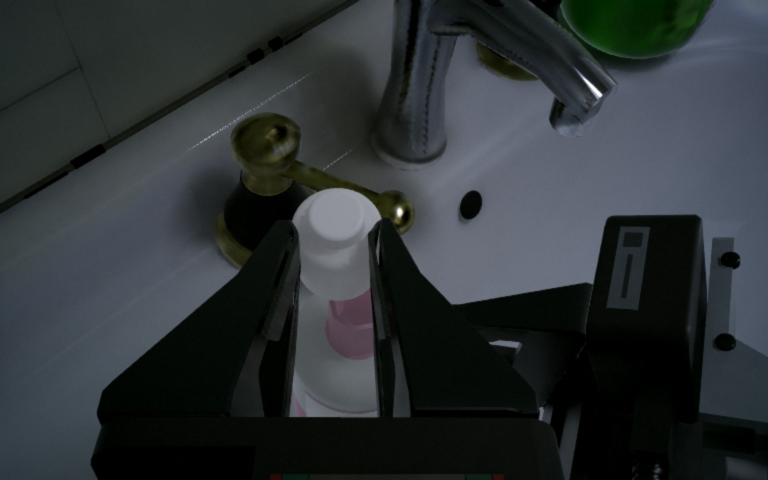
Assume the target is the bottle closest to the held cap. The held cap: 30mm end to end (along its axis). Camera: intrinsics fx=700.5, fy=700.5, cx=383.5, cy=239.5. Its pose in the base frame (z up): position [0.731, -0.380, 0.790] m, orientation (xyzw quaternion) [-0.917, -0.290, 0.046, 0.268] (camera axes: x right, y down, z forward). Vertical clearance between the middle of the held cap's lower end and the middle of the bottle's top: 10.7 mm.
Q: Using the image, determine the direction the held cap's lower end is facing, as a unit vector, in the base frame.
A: [-0.04, 0.12, -0.99]

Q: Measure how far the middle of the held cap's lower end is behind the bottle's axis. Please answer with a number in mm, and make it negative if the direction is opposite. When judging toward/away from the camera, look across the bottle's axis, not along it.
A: 7.0

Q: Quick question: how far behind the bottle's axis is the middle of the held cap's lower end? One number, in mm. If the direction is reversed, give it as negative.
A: 7.0

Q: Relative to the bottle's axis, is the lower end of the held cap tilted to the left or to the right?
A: right

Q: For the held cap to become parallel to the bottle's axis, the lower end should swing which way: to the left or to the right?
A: left

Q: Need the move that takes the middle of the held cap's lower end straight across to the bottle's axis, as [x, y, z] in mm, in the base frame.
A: [9.4, -2.4, 0.0]

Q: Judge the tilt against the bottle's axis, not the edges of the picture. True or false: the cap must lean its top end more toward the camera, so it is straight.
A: False

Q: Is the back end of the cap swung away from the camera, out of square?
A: No

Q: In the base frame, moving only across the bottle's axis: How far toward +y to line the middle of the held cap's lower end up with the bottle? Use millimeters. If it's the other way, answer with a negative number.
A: -2.4
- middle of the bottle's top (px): x=360, y=301
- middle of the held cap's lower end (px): x=339, y=261
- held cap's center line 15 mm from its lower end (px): x=337, y=238
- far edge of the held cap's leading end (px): x=341, y=223
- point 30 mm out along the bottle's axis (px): x=365, y=249
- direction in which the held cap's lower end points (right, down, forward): [-0.04, 0.41, 0.91]
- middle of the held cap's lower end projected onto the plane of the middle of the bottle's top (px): x=338, y=279
